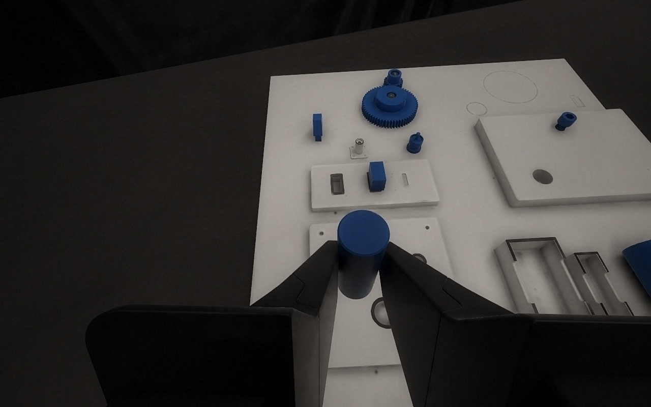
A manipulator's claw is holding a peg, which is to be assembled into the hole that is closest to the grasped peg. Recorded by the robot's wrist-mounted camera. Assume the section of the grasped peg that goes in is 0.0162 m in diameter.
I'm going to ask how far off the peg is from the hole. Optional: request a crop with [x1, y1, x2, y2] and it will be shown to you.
[280, 180, 460, 360]
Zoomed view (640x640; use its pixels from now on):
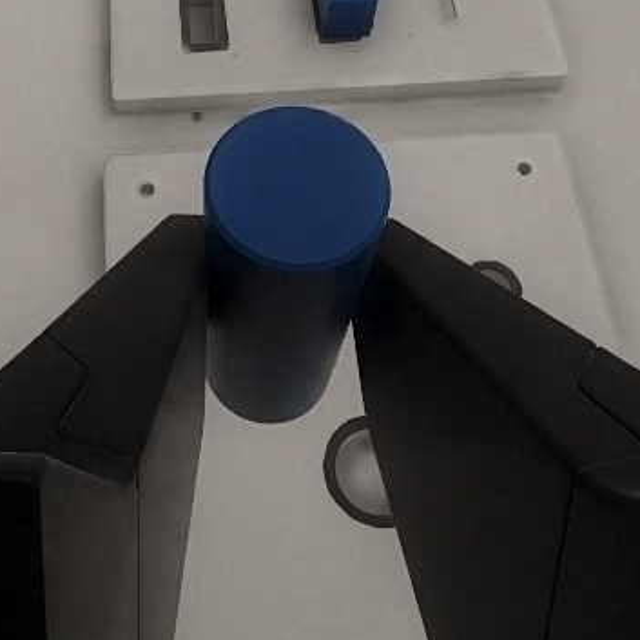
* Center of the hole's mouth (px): x=377, y=470
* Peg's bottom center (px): x=267, y=360
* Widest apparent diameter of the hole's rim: 90 px
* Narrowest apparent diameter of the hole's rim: 81 px
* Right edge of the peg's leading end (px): x=331, y=359
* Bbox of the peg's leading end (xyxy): [203, 299, 331, 425]
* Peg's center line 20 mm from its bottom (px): x=275, y=304
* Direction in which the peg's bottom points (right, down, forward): [0.04, 0.54, 0.84]

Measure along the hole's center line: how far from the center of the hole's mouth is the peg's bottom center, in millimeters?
Unclear when looking along the axis: roughly 82 to 106 mm. A side view would settle it.

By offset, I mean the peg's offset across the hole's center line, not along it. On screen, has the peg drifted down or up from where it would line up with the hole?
Down

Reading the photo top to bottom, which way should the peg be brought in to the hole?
Toward the top

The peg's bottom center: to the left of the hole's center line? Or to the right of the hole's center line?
Left

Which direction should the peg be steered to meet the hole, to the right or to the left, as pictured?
It should be steered to the right.
